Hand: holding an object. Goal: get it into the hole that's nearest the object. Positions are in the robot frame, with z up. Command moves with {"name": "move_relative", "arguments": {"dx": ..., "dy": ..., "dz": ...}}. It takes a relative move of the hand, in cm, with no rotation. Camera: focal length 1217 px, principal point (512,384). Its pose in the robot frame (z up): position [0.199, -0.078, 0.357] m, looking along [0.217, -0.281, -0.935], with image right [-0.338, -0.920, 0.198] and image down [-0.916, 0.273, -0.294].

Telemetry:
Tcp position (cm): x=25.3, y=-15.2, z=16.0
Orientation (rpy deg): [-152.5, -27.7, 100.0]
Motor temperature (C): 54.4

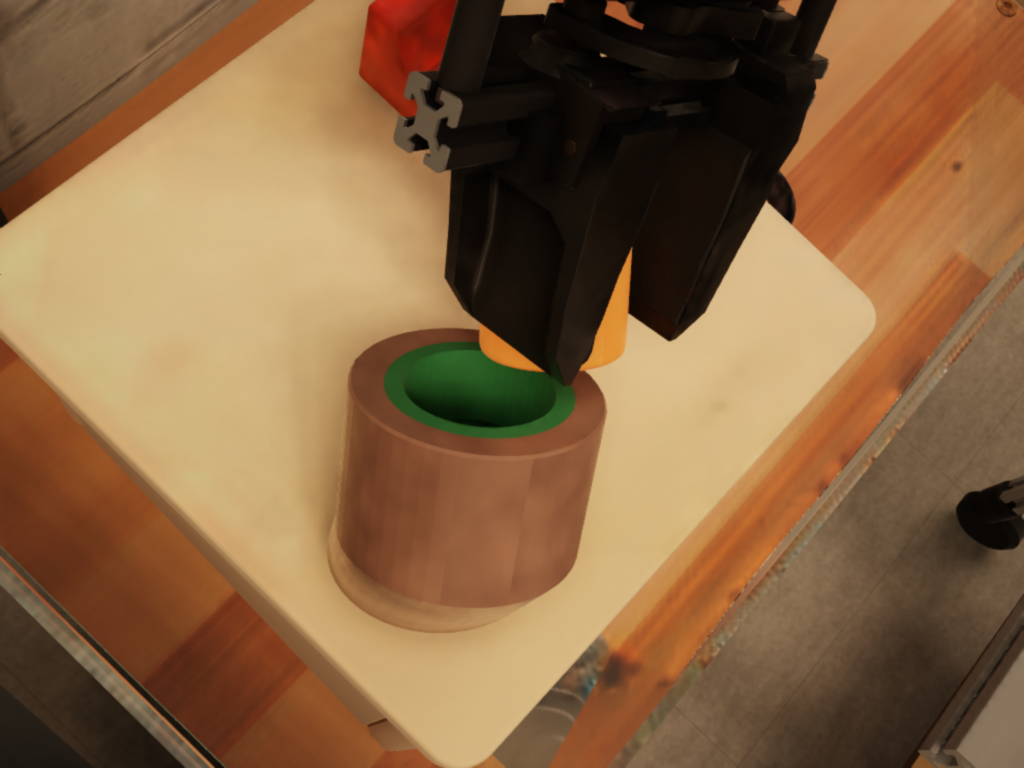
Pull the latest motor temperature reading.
54.4 C
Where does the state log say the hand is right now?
x=25.3, y=-15.2, z=16.0
